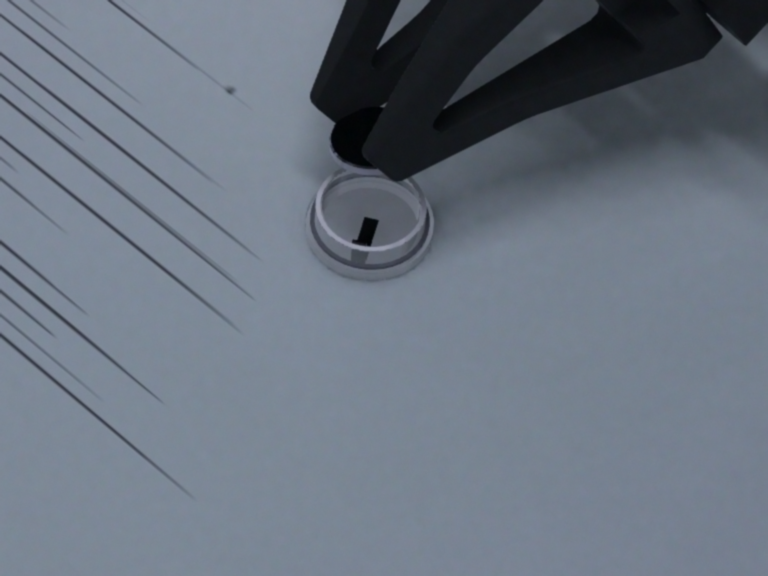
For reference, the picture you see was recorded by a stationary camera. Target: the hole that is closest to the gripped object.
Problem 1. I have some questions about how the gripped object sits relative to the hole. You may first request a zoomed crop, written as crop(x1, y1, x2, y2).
crop(270, 50, 470, 250)
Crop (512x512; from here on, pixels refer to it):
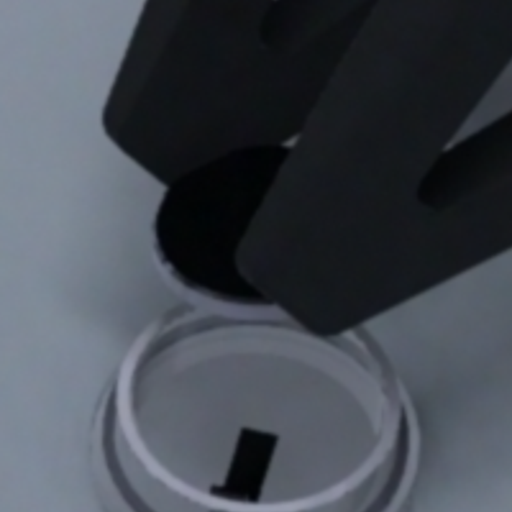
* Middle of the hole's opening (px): (258, 399)
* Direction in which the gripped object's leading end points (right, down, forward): [0.06, 0.69, 0.72]
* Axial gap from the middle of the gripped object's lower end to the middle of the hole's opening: 0.0218 m
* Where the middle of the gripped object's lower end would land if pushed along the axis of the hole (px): (256, 398)

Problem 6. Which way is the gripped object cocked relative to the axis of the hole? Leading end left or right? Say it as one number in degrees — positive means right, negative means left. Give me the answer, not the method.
6

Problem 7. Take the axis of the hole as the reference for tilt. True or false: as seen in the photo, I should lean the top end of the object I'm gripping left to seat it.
False

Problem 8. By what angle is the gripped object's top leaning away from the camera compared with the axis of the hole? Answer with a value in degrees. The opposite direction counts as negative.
8

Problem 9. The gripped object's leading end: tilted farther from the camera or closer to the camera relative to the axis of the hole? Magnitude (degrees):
Closer, 8°

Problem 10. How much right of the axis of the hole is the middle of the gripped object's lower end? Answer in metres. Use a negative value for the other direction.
-0.0002
